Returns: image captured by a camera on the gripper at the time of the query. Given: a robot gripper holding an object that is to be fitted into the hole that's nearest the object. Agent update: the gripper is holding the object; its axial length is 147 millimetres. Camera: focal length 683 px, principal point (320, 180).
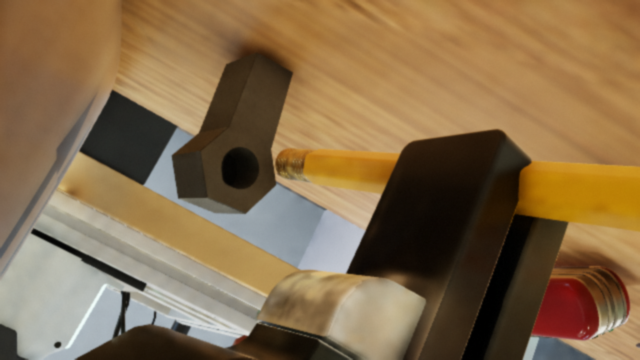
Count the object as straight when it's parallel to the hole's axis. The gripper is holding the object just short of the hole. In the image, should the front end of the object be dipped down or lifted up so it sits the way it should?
down
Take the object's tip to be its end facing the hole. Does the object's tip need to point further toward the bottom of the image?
Yes
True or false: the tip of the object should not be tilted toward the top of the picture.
True
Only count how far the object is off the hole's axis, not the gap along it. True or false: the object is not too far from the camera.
False
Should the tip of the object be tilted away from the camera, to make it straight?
No
